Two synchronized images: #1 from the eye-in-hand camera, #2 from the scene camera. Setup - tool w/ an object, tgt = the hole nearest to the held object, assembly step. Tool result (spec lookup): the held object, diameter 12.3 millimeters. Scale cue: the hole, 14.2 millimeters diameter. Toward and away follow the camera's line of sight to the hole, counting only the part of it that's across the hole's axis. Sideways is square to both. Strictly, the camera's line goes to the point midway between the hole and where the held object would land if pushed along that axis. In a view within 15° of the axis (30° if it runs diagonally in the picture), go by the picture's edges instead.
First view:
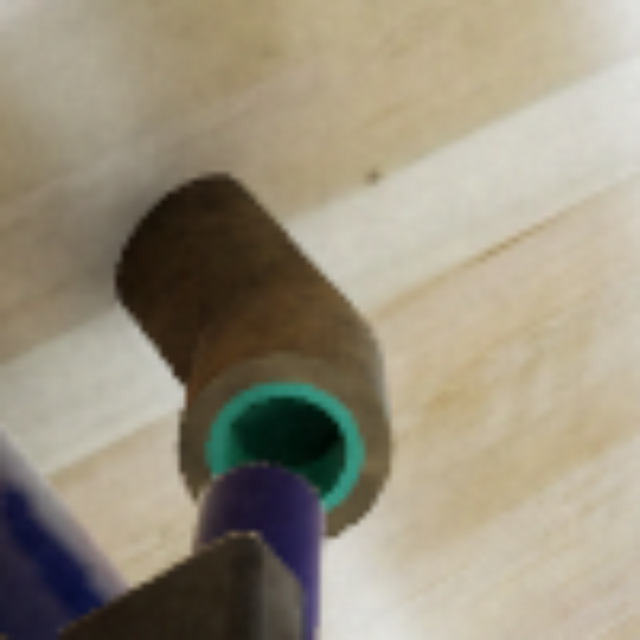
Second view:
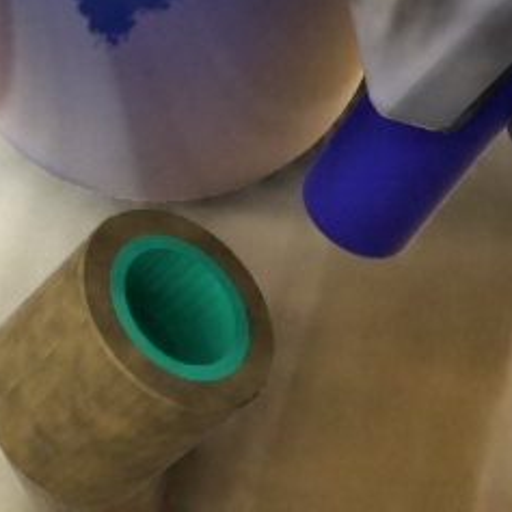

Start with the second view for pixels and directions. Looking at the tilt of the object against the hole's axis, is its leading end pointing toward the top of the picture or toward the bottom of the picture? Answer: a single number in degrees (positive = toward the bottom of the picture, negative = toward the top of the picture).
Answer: 9

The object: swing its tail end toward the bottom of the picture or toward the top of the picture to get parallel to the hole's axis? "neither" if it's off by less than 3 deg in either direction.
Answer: Down

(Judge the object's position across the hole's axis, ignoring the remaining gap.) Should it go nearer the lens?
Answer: Yes

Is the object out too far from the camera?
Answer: Yes

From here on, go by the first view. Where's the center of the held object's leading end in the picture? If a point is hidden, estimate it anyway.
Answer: [261, 512]

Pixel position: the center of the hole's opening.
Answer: [284, 453]

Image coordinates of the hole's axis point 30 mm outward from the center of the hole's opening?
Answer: [277, 587]

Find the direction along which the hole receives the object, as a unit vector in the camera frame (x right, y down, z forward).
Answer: [0.09, -0.40, 0.91]

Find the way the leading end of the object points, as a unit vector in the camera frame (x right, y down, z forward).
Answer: [0.11, -0.54, 0.83]

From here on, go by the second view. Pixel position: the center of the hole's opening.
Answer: [180, 306]

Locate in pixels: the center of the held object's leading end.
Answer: [353, 212]

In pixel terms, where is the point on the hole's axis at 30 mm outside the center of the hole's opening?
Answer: [344, 159]

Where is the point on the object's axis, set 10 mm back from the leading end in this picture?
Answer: [403, 148]

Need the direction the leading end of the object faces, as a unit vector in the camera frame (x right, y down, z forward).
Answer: [-0.37, 0.70, 0.62]

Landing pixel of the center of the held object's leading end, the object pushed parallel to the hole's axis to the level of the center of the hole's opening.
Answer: [221, 326]

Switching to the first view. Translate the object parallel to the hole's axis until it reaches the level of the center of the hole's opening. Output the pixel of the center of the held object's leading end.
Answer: [268, 413]
